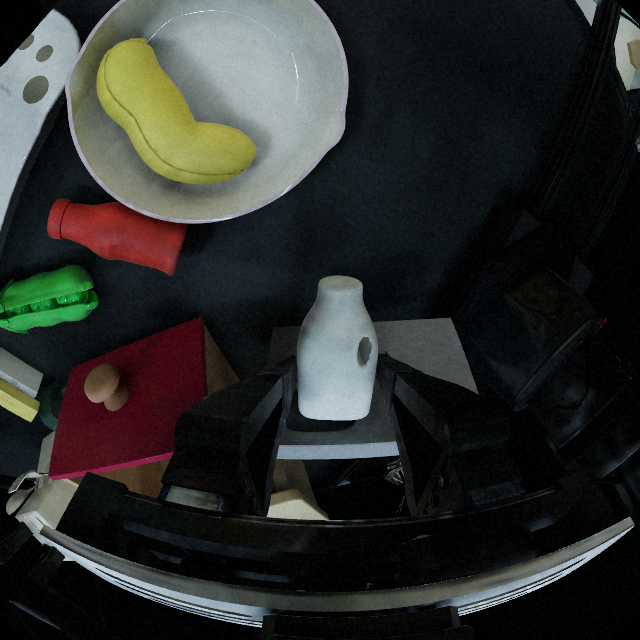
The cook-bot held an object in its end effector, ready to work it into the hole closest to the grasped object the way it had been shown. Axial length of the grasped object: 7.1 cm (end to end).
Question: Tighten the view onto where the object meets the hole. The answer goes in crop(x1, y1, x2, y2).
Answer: crop(230, 240, 480, 490)
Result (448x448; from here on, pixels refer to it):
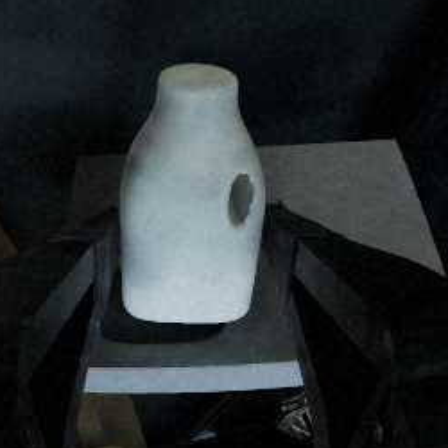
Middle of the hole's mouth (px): (159, 296)
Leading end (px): (186, 291)
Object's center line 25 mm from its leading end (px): (190, 227)
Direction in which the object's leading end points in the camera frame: [-0.02, 0.89, 0.46]
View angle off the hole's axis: 30 degrees
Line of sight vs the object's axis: 47 degrees
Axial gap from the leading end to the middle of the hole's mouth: 4.8 mm
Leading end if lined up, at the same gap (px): (158, 288)
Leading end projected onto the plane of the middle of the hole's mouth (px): (187, 298)
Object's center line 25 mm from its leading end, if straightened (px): (181, 245)
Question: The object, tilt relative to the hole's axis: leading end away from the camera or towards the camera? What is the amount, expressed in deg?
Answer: 16 degrees towards
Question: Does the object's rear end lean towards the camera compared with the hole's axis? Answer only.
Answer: No
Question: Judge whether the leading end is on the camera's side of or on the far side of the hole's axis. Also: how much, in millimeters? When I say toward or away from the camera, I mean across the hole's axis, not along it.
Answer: 2.3 mm to the camera's side
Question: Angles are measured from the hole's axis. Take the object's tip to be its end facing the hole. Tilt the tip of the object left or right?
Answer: Right
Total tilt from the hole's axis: 18 degrees
